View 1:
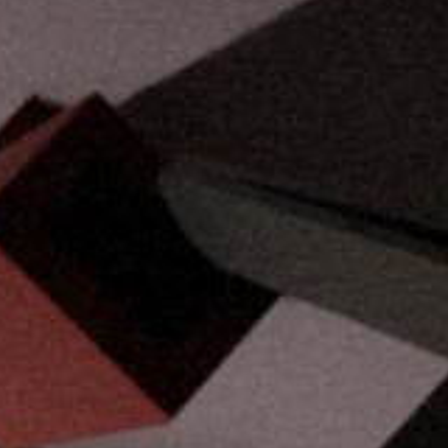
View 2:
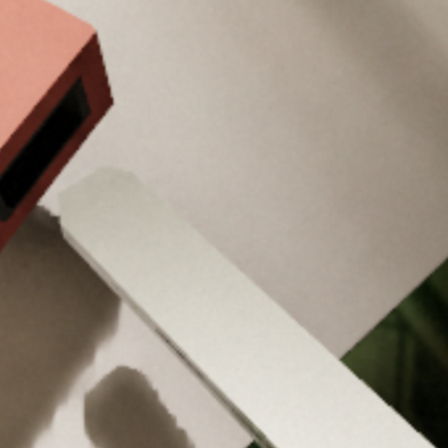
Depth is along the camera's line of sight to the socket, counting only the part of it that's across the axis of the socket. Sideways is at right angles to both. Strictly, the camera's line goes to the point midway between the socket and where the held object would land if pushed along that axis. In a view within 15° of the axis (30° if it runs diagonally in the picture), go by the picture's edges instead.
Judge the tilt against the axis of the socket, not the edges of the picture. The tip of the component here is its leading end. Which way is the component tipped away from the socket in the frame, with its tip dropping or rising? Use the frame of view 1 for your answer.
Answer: rising
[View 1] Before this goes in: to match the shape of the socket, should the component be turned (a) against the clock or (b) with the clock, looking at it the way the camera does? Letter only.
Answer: a
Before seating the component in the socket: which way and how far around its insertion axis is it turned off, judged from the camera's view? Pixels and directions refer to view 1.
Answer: clockwise 9°
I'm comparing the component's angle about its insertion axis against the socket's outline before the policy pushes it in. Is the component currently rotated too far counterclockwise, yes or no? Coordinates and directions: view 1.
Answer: No.
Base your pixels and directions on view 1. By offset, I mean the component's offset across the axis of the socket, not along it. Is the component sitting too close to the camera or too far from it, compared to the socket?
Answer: Too far
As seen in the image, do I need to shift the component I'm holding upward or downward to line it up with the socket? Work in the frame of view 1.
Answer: downward
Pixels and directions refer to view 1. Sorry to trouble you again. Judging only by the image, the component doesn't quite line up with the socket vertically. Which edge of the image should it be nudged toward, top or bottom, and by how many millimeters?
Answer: Bottom, 1.8 mm
